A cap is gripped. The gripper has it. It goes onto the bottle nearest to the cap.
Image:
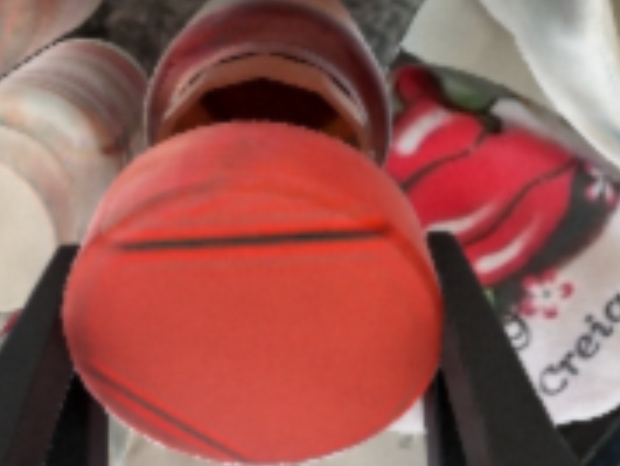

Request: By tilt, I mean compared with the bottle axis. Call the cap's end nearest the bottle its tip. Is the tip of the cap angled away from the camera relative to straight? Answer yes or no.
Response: no

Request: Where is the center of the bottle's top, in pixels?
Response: [261, 181]

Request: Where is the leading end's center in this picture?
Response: [256, 273]

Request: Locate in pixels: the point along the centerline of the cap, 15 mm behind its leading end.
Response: [252, 348]

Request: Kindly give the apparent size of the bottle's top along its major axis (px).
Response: 226 px

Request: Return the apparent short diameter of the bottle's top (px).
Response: 208 px

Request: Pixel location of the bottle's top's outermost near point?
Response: [271, 70]

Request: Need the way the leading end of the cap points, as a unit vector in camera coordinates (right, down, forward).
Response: [0.02, -0.47, 0.88]

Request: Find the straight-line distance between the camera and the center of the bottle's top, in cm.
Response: 12.6 cm

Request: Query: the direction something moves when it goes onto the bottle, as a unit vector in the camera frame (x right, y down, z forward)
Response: [0.02, -0.35, 0.94]

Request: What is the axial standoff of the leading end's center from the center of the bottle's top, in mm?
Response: 32.2 mm

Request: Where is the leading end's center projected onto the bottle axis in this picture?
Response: [253, 270]

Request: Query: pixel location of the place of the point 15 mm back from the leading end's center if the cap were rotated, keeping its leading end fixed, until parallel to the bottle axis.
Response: [250, 335]

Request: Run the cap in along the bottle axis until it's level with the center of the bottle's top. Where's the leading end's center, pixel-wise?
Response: [263, 184]
